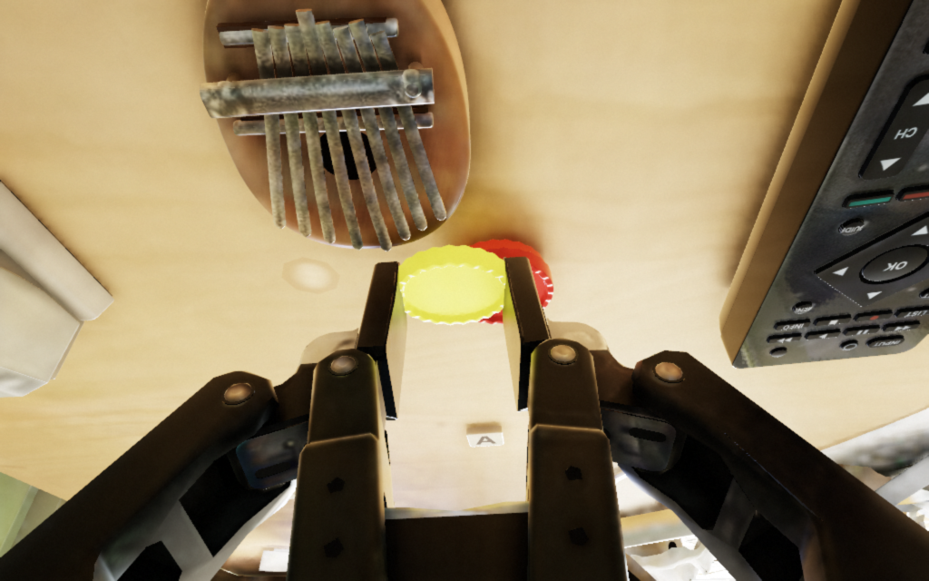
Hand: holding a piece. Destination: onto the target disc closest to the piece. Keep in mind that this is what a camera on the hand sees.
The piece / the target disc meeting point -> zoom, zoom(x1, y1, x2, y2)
zoom(280, 60, 610, 390)
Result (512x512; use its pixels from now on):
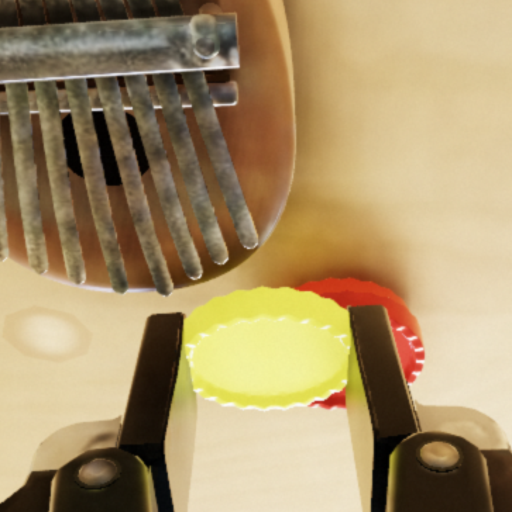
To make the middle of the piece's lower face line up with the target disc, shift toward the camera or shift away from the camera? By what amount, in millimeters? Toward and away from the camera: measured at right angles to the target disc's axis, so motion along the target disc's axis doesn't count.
Away, 15.9 mm
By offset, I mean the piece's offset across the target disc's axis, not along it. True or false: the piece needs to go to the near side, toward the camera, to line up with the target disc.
False
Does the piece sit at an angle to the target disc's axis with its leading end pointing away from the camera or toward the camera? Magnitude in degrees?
Toward, 6°
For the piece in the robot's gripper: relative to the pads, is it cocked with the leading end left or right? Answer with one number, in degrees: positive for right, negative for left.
0
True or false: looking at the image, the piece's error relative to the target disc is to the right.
False
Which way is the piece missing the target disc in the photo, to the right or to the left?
It's missing it to the left.
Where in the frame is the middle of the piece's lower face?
(268, 338)
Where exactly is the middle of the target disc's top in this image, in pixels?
(343, 366)
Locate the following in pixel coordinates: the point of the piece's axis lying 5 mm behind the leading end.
(269, 363)
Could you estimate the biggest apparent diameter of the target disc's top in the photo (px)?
163 px
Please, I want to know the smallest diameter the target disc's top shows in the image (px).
97 px
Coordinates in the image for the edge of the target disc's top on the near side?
(344, 313)
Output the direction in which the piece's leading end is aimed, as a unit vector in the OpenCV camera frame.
[-0.04, -0.85, 0.52]
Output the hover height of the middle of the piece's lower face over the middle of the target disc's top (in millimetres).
5.0 mm
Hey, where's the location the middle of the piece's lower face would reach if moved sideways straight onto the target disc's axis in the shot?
(345, 387)
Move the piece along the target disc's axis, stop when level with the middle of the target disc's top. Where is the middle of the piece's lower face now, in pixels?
(268, 317)
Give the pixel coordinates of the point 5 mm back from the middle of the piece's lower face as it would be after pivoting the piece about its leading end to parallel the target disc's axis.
(268, 361)
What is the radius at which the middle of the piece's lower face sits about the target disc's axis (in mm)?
21.0 mm
